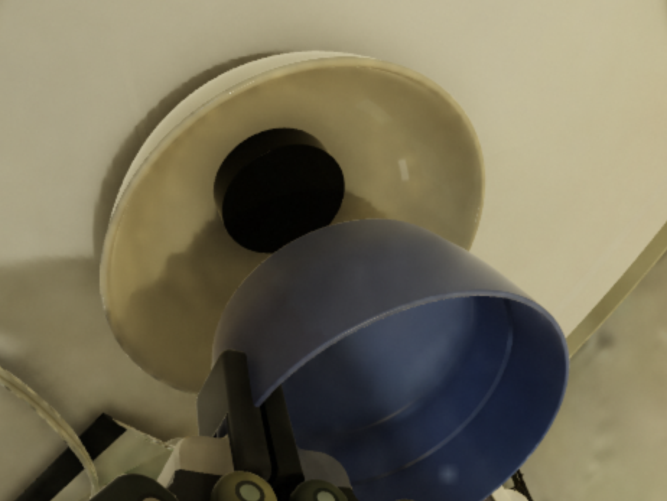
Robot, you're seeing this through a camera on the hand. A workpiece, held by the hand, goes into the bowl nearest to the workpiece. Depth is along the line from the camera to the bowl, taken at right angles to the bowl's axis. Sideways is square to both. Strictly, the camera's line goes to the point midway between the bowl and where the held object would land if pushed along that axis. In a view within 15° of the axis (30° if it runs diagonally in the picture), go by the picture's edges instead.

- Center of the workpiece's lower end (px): (349, 339)
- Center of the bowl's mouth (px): (313, 262)
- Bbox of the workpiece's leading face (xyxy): [212, 216, 469, 435]
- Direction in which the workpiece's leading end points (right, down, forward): [-0.33, -0.35, 0.88]
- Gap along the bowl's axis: 18 mm
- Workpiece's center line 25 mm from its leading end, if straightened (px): (383, 394)
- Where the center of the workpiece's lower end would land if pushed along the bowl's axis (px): (329, 305)
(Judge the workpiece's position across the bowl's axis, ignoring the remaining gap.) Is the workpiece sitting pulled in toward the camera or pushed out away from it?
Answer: Pushed out away from the camera, 24 mm.
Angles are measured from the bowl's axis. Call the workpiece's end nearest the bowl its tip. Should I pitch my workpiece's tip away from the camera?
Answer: No.
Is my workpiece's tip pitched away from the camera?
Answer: Yes.
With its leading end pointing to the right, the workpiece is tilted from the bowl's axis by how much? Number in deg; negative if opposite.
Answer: 0.0
